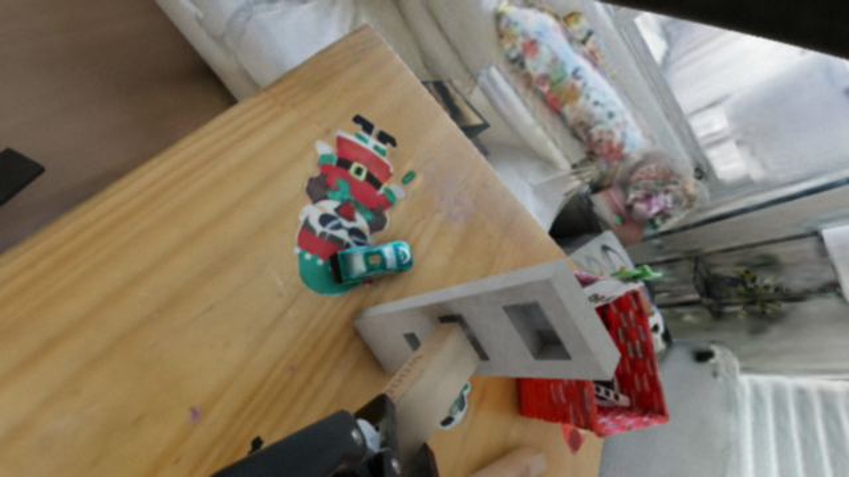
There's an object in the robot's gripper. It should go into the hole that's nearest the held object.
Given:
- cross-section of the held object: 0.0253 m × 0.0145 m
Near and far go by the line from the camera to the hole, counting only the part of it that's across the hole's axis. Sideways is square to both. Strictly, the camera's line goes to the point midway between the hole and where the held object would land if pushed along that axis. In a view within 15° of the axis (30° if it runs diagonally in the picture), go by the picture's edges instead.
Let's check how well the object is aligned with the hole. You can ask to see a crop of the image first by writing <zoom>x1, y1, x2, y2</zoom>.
<zoom>350, 267, 560, 477</zoom>
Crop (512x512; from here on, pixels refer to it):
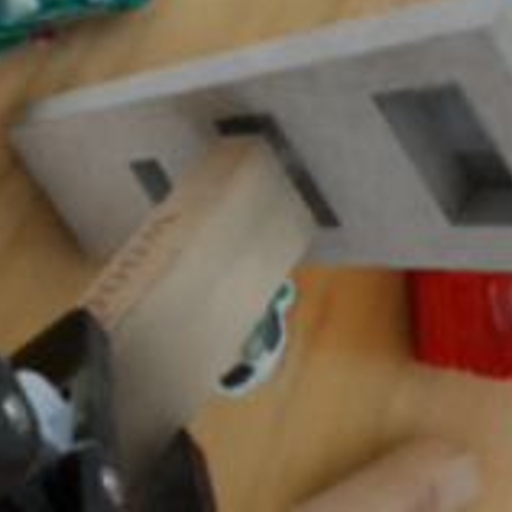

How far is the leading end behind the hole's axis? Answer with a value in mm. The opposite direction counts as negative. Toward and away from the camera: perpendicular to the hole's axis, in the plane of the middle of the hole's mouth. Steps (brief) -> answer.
Leading end at (268, 180), hole at (275, 172)
Gap along the axis ≈ 2.9 mm
Pushed straight in, it lands at (275, 171)
Its miss has a component of 0.0 px toward the viewer
Scale that way ≈ 2.52 px/mm
Offset = 0.0 / 2.52 = 0.0 mm
Final answer: 0.0

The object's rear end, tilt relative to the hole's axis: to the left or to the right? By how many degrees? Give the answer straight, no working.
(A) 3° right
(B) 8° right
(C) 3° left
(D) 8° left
A

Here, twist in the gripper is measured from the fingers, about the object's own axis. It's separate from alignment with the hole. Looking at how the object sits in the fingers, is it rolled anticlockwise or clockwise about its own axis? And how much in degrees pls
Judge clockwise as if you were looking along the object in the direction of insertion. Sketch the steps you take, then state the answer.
Across its leading end, its midline runs from (240, 133) to (295, 225)
Square in the fingers, that would run from (237, 134) to (298, 225)
So it's rolled about 4° clockwise
Final answer: 4° clockwise

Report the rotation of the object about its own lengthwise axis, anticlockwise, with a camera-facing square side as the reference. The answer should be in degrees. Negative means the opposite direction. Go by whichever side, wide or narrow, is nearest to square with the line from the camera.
-35

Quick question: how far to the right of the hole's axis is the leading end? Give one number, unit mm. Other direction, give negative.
-0.1

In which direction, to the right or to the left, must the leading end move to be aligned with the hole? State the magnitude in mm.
0.1 mm right

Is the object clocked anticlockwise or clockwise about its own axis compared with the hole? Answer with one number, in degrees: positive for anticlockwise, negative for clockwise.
-5

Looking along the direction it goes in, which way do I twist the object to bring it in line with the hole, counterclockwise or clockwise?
Twist it 5° counterclockwise.

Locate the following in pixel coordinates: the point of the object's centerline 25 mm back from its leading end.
(203, 266)

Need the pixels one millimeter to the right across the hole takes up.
4.7

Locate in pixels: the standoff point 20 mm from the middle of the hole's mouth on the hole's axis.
(222, 235)

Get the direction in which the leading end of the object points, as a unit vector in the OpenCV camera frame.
[0.57, -0.50, 0.65]

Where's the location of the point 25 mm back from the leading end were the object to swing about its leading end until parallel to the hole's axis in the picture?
(198, 262)

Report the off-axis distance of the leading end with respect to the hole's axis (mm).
0.1
